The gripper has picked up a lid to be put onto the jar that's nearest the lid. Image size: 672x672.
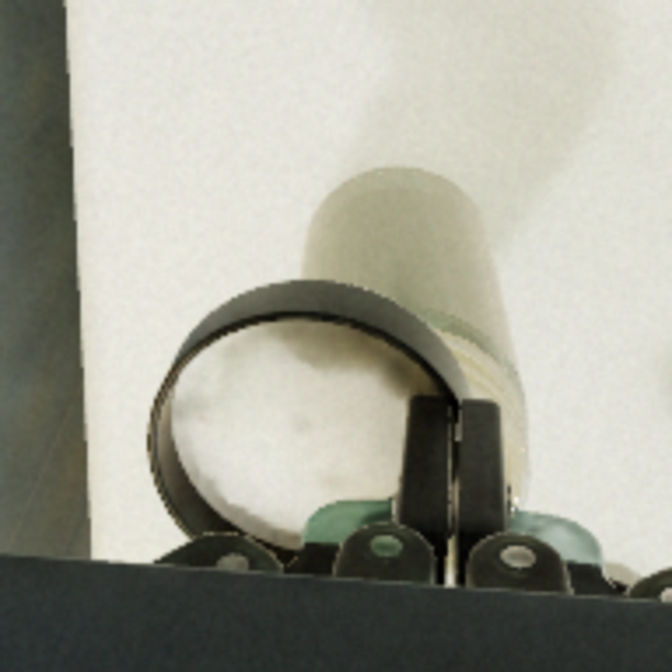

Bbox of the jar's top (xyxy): [280, 367, 530, 585]
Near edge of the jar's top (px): (407, 366)
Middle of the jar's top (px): (404, 480)
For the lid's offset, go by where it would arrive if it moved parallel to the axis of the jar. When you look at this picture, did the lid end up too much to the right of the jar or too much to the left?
left
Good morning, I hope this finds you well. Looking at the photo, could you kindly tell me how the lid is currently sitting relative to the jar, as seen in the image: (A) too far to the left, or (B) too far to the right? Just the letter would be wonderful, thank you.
A
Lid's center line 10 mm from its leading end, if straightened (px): (316, 449)
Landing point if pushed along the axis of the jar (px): (320, 396)
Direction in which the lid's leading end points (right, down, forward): [0.11, -0.31, 0.94]
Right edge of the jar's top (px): (531, 482)
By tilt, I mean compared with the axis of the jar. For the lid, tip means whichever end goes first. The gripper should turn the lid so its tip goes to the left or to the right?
So the tip goes to the left.
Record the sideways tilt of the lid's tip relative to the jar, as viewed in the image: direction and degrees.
Right, 4.6°
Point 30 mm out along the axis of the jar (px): (409, 587)
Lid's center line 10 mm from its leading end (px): (311, 449)
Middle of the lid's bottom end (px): (319, 418)
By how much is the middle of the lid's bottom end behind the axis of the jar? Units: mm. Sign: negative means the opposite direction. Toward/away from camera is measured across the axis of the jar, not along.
-16.1
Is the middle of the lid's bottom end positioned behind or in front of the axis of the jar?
In front
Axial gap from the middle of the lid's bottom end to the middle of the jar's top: 7.6 mm
